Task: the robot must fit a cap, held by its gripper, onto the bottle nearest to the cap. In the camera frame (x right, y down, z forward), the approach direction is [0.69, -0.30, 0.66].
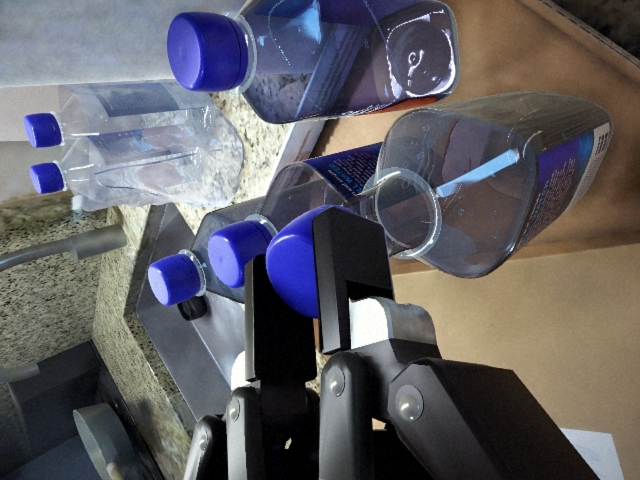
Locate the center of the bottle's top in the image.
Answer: (365, 229)

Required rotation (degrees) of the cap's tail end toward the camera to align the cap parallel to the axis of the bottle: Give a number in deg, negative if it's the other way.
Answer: -7

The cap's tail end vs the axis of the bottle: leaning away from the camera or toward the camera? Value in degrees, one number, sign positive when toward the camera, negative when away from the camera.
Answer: +7

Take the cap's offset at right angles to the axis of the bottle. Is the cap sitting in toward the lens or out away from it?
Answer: out

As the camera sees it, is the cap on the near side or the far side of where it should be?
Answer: the far side

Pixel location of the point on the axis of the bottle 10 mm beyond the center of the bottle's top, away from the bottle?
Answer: (344, 238)

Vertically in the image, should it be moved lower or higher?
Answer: Higher

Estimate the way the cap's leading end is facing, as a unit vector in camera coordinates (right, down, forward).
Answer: [0.53, -0.42, 0.74]

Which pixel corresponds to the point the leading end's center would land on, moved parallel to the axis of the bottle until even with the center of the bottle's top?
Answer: (354, 239)

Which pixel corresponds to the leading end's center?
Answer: (340, 246)

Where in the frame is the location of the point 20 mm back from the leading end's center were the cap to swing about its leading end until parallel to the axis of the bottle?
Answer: (295, 267)

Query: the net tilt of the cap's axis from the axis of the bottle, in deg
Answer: 12 deg
